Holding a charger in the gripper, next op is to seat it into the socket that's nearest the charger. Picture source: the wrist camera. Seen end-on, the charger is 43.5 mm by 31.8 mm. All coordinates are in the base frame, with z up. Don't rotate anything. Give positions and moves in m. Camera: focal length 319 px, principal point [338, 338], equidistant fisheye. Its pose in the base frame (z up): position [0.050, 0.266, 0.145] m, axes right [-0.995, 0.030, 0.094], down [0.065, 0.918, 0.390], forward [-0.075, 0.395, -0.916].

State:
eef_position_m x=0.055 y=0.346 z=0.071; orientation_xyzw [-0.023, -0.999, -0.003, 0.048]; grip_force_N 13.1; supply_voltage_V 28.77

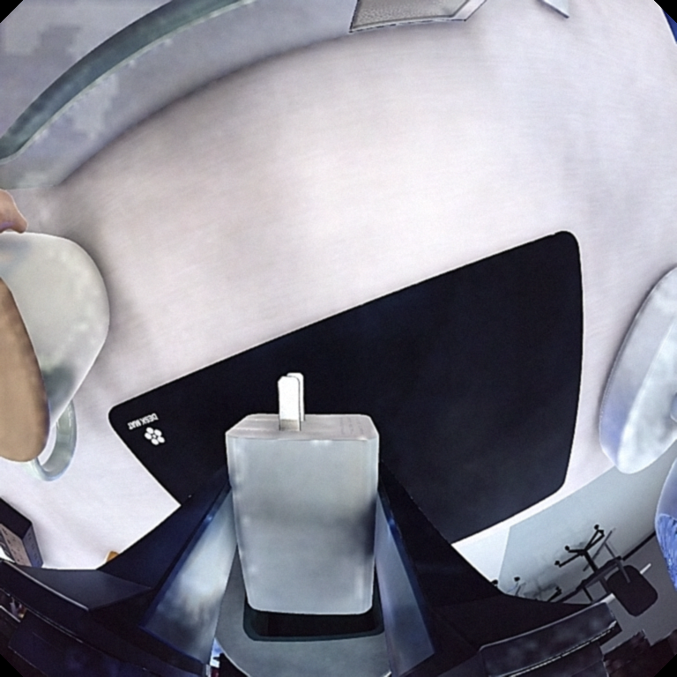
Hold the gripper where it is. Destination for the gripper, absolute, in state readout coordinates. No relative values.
x=0.055 y=0.346 z=0.071
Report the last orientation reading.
[-0.023, -0.999, -0.003, 0.048]
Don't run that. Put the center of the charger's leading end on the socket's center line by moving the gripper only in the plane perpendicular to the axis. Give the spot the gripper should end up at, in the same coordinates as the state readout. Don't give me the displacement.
x=0.055 y=0.346 z=0.071
